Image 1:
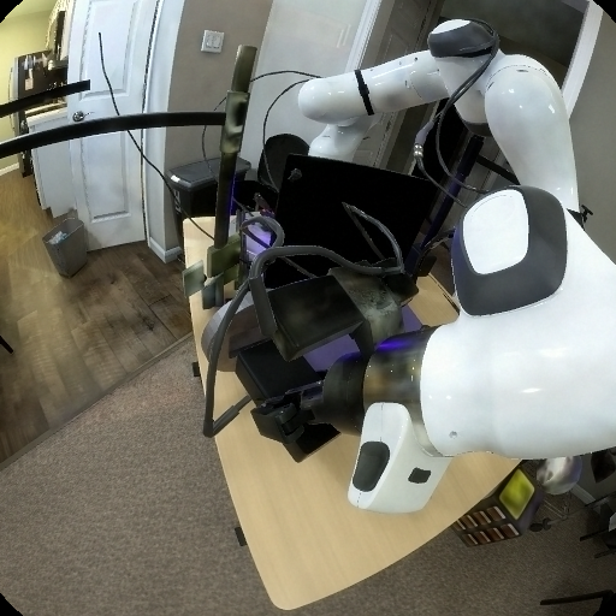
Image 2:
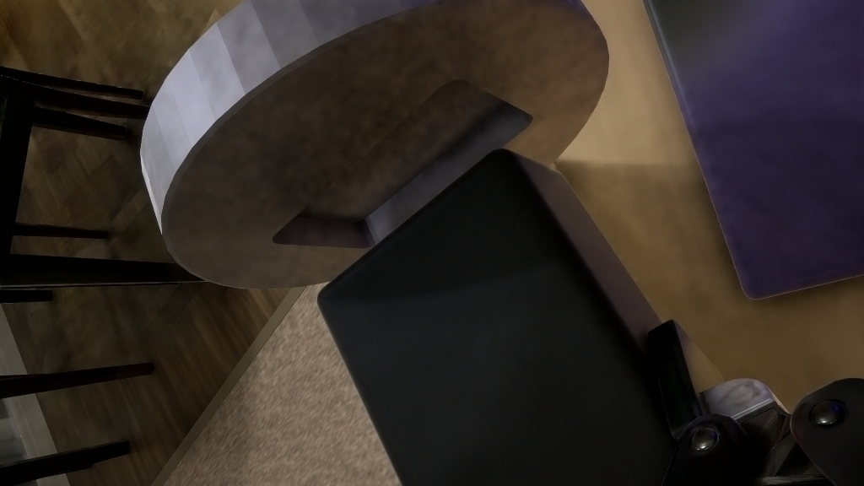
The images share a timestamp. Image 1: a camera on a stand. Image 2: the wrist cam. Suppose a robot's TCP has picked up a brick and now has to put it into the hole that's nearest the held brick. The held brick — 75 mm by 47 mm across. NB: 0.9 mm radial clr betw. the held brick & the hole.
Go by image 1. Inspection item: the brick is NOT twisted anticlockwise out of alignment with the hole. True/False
True

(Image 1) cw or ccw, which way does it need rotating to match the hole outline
ccw

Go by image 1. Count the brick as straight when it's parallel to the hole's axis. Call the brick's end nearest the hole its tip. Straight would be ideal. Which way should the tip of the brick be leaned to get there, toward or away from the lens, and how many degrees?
Away from the lens, 3°

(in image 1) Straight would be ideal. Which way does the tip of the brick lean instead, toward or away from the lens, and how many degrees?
Toward the lens, 3°

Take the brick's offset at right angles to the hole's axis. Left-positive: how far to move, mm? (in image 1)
-4.7 mm

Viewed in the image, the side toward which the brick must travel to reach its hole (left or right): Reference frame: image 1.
Right

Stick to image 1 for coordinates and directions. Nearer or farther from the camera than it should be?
farther

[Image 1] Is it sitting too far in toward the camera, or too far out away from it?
Too far out away from it
